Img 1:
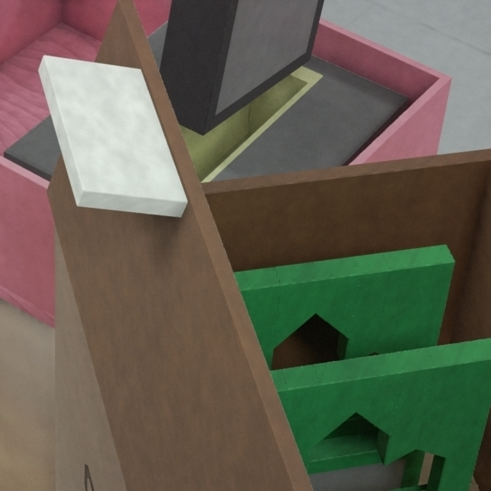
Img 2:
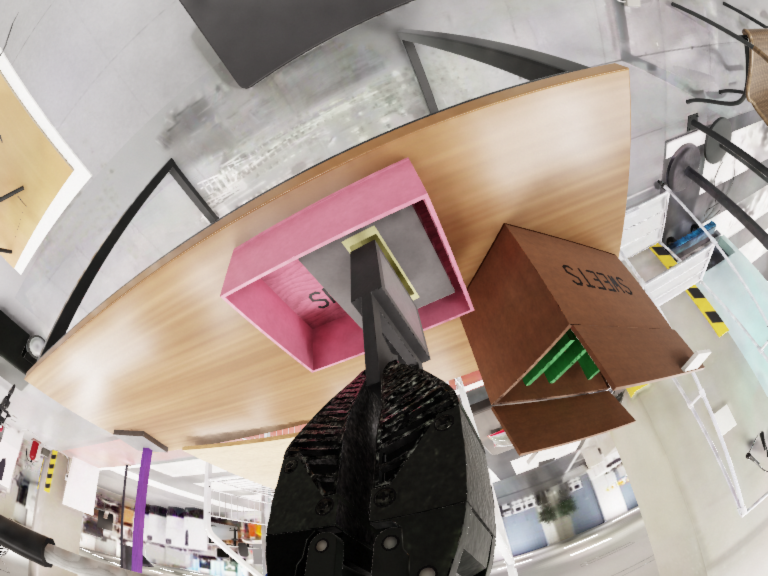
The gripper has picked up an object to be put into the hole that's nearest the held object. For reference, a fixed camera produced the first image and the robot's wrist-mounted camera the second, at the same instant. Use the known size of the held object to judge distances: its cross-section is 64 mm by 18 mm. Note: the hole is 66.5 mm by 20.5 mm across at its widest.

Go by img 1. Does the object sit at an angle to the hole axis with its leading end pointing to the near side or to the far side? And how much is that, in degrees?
7° to the near side
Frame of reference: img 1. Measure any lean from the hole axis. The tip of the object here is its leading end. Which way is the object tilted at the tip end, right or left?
Left
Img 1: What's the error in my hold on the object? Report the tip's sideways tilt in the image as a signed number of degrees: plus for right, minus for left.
-6°
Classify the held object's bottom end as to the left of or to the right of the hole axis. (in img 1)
right
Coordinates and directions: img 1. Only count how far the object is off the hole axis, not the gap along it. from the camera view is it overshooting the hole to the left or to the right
to the right
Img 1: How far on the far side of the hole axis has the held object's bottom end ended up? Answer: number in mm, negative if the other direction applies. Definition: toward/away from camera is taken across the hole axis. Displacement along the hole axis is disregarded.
2.5
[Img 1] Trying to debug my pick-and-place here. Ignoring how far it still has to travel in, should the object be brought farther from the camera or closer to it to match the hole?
Closer
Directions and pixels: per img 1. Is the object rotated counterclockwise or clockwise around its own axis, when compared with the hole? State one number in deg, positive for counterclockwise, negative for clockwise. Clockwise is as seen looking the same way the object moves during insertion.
1
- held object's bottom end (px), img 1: [234, 84]
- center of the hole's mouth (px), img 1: [223, 122]
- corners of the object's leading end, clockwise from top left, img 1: [151, 111], [262, 38], [310, 60], [203, 136]
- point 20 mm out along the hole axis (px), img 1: [228, 70]
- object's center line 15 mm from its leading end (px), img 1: [243, 41]
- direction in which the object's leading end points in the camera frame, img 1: [-0.18, 0.80, 0.57]
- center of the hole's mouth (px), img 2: [384, 272]
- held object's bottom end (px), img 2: [385, 281]
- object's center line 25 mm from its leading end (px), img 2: [389, 304]
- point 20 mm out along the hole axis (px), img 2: [388, 292]
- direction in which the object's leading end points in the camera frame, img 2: [-0.09, -0.58, 0.81]
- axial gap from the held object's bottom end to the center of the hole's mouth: 12.7 mm
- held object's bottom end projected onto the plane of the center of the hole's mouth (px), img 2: [383, 269]
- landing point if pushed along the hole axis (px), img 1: [231, 117]
